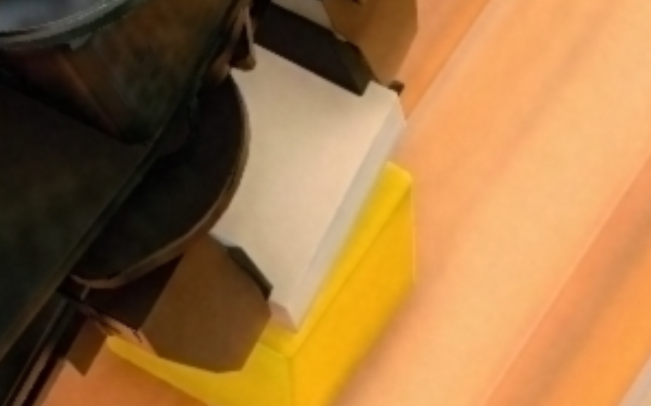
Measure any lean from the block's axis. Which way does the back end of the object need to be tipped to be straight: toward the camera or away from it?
The back end needs to be tipped away from the camera.

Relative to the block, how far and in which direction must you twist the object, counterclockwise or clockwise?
Twist it 4° clockwise.

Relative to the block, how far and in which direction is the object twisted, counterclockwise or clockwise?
It's twisted 4° counterclockwise.

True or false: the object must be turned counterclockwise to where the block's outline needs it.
False

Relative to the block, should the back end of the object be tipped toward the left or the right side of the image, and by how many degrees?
Toward the right side, 5 degrees

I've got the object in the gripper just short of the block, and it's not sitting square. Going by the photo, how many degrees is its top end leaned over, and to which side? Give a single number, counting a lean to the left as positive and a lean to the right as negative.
5°
